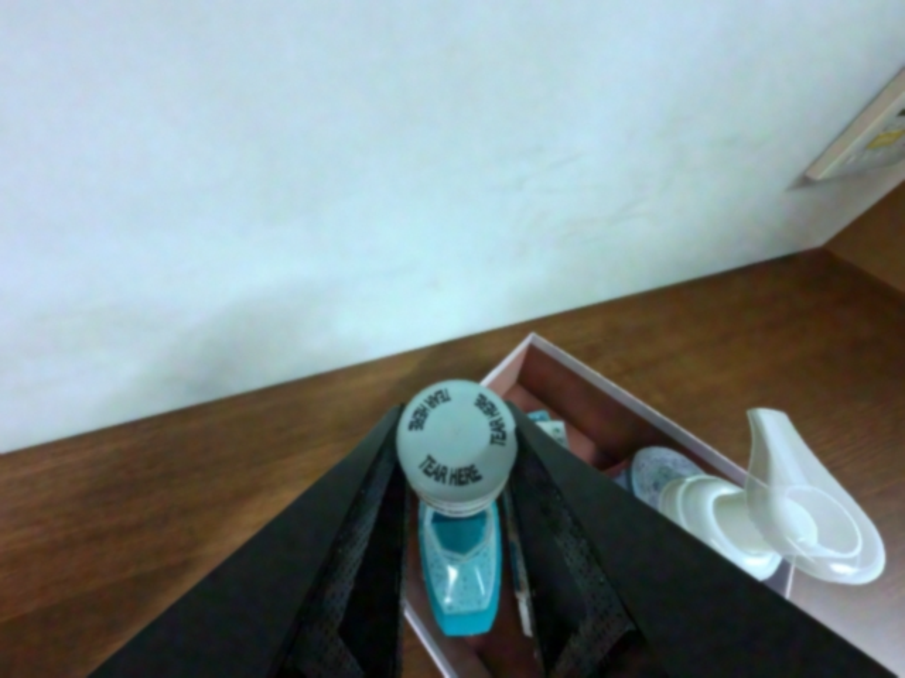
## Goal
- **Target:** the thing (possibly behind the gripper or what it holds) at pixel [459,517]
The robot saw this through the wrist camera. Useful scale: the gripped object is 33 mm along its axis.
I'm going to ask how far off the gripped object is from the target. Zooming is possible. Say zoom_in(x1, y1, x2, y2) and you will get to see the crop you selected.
zoom_in(300, 300, 590, 590)
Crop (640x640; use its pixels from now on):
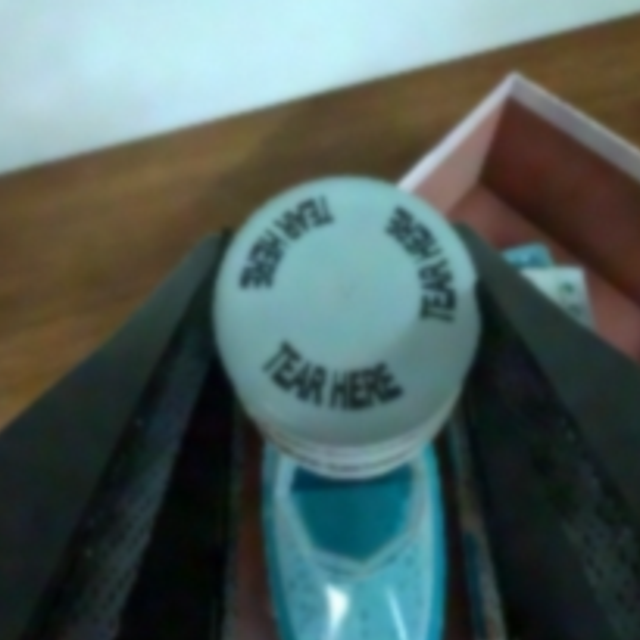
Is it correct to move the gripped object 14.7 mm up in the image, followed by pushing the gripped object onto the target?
No. That move goes the wrong way. Move the gripped object 14.7 mm down in the image. Then push it straight on.
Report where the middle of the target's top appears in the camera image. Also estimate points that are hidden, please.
x=351, y=480
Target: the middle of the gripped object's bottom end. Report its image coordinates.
x=348, y=360
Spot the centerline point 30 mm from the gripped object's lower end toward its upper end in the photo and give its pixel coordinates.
x=346, y=297
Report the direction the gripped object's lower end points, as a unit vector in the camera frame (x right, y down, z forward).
[0.02, 0.61, 0.80]
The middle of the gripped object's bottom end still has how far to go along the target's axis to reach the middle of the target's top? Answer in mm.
Hard to tell when looking along the axis: about 19 to 33 mm. A side view would settle it.
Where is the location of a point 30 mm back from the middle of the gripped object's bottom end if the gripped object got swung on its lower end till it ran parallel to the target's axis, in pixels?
x=348, y=304
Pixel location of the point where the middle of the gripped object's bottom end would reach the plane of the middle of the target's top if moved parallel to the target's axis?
x=348, y=387
